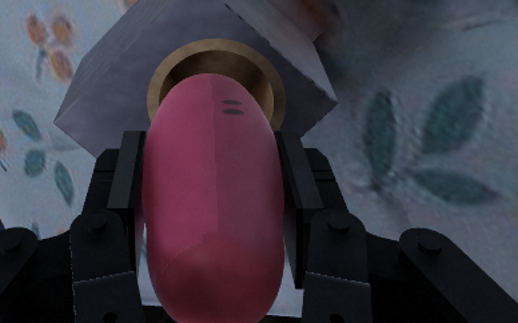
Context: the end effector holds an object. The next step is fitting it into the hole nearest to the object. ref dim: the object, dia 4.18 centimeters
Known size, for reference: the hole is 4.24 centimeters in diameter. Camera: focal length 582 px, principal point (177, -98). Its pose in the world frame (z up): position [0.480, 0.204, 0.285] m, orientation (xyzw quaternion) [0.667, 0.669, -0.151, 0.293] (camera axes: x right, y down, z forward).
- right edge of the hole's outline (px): (273, 102)
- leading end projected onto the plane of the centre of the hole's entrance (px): (208, 92)
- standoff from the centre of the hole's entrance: 16.3 mm
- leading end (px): (208, 117)
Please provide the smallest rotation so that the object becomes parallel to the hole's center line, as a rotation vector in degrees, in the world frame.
[1, 0, 0]
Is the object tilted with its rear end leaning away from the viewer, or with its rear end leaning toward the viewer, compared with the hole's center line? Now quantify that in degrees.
0 deg
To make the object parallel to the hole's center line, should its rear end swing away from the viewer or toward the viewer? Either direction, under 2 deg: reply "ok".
ok
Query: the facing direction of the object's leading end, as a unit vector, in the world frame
[-0.01, -0.57, -0.82]
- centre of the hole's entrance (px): (216, 103)
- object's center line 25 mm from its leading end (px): (211, 164)
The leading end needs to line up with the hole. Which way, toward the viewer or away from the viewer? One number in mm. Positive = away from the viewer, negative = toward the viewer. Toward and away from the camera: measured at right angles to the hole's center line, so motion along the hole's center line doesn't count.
+4.2
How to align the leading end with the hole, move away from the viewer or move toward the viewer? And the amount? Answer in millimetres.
away, 4.2 mm
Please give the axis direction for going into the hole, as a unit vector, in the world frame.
[0.00, -0.56, -0.83]
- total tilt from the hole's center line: 1 deg
